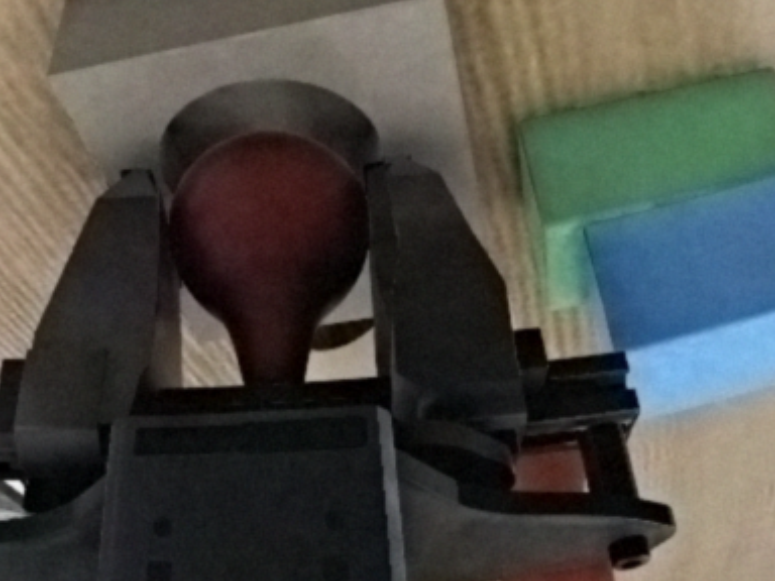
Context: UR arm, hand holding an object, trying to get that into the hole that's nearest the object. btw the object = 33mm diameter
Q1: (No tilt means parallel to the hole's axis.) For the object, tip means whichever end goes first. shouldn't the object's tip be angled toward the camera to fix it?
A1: yes
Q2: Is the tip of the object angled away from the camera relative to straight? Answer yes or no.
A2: yes
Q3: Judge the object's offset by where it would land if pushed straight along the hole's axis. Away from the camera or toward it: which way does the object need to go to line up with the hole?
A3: toward
